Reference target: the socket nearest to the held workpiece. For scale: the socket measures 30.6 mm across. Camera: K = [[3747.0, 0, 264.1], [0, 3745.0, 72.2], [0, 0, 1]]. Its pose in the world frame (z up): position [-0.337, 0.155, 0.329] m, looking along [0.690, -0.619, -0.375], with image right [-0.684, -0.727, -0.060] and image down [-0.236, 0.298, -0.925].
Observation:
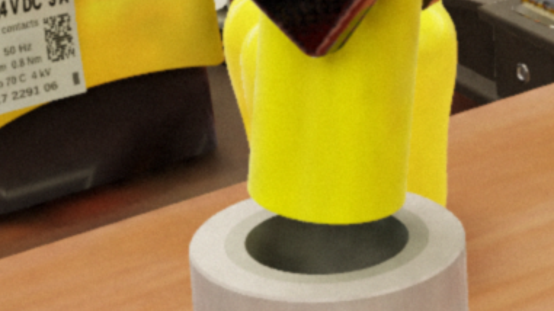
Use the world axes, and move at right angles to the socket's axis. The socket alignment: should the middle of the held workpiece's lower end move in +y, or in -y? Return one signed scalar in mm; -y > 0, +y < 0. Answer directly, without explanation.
-2.5

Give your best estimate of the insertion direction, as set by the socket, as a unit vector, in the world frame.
[0.00, 0.00, -1.00]

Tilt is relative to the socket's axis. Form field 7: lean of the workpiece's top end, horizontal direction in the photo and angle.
Right, 7°

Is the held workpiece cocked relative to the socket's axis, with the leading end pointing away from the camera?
No

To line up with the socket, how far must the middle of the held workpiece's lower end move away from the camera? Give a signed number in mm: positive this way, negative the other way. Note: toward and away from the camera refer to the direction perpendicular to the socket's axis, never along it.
-3.2

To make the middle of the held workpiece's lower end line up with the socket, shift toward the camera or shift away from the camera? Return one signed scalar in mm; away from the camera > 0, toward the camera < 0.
-3.2

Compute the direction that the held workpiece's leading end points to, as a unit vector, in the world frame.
[0.06, 0.11, -0.99]
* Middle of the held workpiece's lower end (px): [326, 194]
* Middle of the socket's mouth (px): [326, 239]
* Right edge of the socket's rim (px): [409, 234]
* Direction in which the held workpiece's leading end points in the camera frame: [-0.06, 0.94, 0.34]
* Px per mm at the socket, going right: 5.4
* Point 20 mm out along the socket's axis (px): [320, 140]
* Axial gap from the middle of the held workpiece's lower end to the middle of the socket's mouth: 7.6 mm
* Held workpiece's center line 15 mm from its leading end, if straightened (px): [322, 120]
